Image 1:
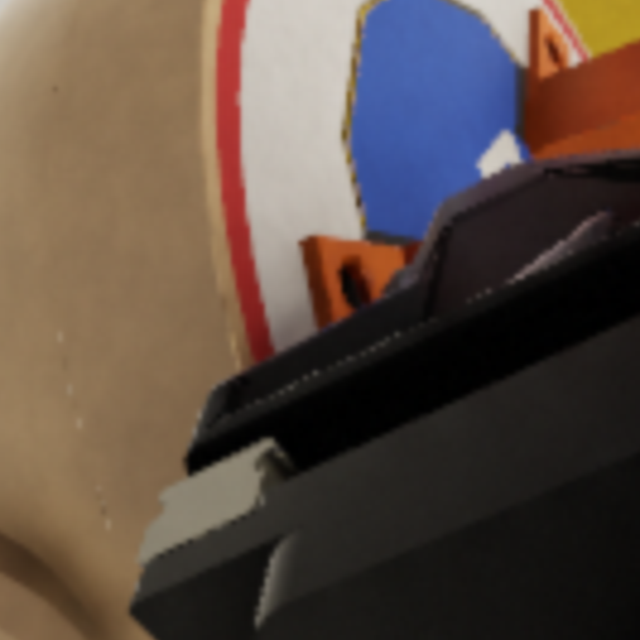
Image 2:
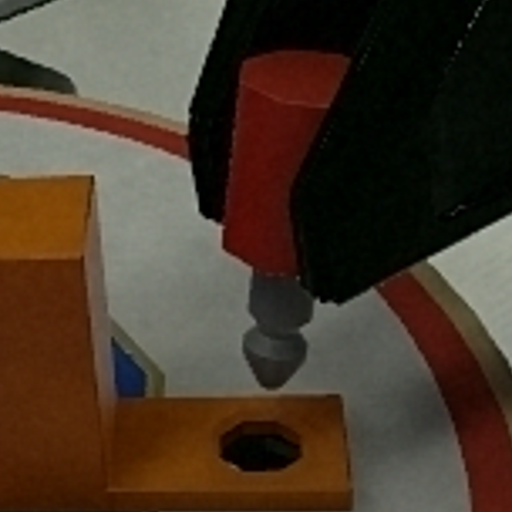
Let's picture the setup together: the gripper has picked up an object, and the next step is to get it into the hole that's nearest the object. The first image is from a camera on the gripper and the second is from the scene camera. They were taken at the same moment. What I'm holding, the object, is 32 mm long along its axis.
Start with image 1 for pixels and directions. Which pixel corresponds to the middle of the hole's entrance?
(359, 287)
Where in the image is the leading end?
(386, 295)
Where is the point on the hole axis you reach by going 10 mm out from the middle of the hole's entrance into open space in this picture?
(420, 265)
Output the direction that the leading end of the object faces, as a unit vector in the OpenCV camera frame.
[-0.78, 0.28, 0.56]
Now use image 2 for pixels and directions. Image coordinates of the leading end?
(269, 384)
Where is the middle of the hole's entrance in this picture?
(260, 439)
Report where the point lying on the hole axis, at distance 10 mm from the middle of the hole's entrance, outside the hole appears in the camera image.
(256, 353)
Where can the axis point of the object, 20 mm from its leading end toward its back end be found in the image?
(296, 196)
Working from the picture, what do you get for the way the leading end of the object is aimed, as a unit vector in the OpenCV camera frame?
[-0.03, 0.88, 0.47]
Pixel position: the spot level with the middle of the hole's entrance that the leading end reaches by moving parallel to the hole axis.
(271, 421)
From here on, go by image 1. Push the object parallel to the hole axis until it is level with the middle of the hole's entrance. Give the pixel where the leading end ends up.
(359, 305)
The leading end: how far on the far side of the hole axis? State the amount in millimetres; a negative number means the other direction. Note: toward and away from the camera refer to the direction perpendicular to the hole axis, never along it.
-1.6
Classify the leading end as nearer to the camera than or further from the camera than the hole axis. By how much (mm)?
1.6 mm nearer
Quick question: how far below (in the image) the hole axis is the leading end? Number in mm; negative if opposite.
+2.3
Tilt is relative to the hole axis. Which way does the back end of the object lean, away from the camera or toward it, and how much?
Toward the camera, 9 degrees.
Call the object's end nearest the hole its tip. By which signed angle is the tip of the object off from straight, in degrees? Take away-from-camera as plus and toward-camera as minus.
+9°
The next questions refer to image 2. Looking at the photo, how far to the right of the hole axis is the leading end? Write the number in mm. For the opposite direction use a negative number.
+1.1
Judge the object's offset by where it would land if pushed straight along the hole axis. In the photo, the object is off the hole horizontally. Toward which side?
The right side
